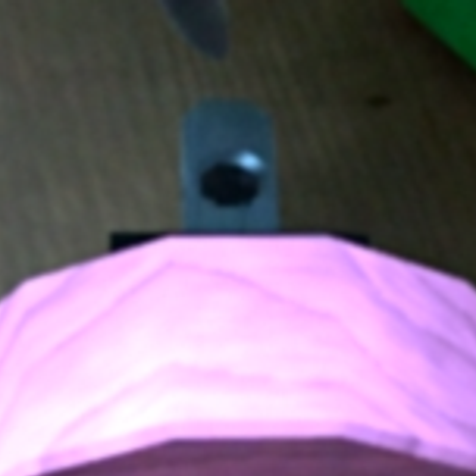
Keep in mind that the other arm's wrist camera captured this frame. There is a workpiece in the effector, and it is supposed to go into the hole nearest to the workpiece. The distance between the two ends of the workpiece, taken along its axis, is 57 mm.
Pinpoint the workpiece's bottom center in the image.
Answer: (219,50)
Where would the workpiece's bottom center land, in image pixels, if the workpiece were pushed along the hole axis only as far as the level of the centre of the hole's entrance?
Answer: (217,153)
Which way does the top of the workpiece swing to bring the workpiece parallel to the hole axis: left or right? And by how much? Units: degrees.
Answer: 17 degrees right
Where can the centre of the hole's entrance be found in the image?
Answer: (230,178)
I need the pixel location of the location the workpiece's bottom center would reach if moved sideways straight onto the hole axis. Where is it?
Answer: (233,77)
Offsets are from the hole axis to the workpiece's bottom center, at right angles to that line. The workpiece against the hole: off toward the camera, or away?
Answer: away
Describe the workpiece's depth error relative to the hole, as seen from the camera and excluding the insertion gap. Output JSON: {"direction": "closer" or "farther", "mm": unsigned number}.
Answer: {"direction": "farther", "mm": 4.0}
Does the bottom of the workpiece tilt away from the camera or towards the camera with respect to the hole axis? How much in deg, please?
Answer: 24 degrees away
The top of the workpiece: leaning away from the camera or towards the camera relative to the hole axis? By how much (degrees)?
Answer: 24 degrees towards
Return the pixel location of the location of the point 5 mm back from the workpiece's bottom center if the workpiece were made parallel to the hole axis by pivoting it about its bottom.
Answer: (220,9)
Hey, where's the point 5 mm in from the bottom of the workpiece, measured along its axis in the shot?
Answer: (206,27)
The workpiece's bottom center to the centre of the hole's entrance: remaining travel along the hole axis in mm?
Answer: 13.9 mm
